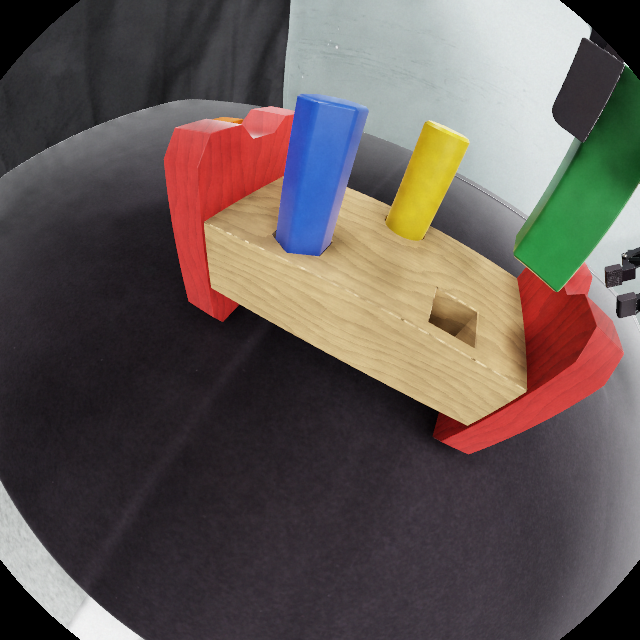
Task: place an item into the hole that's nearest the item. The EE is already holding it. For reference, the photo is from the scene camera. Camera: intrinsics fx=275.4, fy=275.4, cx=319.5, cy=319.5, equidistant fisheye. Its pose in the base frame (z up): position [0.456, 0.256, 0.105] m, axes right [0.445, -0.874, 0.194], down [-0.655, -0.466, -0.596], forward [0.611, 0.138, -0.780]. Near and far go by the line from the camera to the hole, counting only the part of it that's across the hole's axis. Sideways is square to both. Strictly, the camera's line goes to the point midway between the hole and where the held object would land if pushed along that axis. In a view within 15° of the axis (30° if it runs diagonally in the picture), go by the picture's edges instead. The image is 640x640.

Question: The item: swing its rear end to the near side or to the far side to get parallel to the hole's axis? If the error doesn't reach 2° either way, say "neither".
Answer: neither

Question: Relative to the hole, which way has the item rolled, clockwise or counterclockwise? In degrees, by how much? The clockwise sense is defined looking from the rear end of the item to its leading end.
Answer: 13° clockwise

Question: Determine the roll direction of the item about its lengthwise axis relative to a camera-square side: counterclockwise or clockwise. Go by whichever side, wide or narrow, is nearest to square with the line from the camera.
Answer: Counterclockwise

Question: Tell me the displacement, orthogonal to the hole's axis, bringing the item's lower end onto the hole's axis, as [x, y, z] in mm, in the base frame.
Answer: [-3.6, 9.7, 0.0]

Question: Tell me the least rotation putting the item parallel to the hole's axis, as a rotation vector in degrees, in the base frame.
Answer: [1, 0, 0]

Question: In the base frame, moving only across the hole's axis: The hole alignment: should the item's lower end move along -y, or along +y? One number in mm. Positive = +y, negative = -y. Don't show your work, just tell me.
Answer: +9.7

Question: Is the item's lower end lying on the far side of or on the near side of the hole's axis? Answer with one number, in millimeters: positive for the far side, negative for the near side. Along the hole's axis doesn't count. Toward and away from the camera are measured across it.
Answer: +7.3

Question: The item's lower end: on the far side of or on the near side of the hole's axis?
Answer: Far side

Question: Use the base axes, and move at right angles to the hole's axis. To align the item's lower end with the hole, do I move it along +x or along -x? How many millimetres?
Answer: 3.6 mm -x

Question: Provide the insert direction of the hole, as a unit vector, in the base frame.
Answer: [0.00, 0.00, -1.00]

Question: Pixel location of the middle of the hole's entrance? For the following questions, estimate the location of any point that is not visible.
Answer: (455, 316)

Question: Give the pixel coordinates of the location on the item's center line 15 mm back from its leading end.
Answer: (568, 218)

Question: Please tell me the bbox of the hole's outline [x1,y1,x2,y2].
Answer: [428, 287, 478, 348]

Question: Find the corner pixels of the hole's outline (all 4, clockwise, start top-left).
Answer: (437, 287), (478, 311), (475, 348), (428, 321)

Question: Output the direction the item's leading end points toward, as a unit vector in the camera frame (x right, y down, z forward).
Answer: [-0.19, 0.60, 0.78]

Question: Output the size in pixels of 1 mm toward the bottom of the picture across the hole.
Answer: 3.4

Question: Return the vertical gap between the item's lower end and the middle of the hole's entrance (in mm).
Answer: 25.2

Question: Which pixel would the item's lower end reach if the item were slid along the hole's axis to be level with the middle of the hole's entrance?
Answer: (482, 323)

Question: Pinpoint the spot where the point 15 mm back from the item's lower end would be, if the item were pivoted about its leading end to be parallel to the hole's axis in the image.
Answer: (568, 219)
